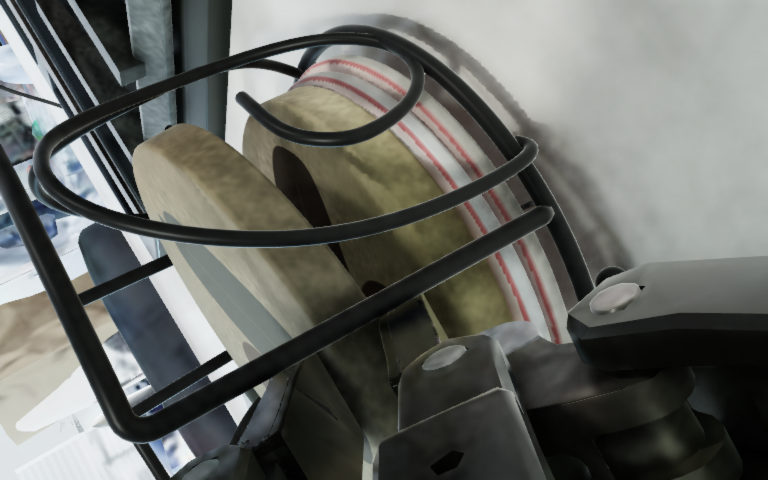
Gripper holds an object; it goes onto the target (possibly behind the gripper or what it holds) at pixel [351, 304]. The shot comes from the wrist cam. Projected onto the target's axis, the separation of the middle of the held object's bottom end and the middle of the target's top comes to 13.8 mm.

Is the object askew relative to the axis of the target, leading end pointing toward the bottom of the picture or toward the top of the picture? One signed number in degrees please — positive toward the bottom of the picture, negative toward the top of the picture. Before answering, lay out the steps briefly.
Leading end at (299, 323)
10 mm back along its center line: (261, 350)
If it were straight, that would be at (259, 346)
The difference has a component of 4.3 px toward the bottom of the picture
At about 4.66 px/mm, that's 4.3 / 4.66 = 0.9 mm
Its rear end leans asin(0.9 / 10) = 5° that way, so its leading end points toward the top of the picture
Final answer: -5
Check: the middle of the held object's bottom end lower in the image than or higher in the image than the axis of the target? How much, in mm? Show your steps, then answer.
Leading end at (299, 323), target at (351, 304)
Gap along the axis ≈ 13.8 mm
Pushed straight on, it lands at (350, 293)
Its miss has a component of 10.4 px toward the top of the picture
Scale that way ≈ 4.38 px/mm
Offset = 10.4 / 4.38 = 2.4 mm
Final answer: higher, 2.4 mm
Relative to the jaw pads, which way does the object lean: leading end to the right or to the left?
right
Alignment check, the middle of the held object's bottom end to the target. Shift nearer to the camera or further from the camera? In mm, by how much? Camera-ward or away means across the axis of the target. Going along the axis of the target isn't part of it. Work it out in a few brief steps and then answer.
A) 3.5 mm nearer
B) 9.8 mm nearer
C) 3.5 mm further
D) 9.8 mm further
Leading end at (299, 323), target at (351, 304)
Gap along the axis ≈ 13.8 mm
Pushed straight on, it lands at (350, 293)
Its miss has a component of 4.8 px nearer to the camera
Scale that way ≈ 1.38 px/mm
Offset = 4.8 / 1.38 = 3.5 mm
Final answer: C
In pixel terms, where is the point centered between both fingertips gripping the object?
(375, 374)
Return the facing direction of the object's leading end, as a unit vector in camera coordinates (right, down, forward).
[0.76, -0.53, 0.37]
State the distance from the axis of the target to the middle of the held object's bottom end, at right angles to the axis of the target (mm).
4.2 mm
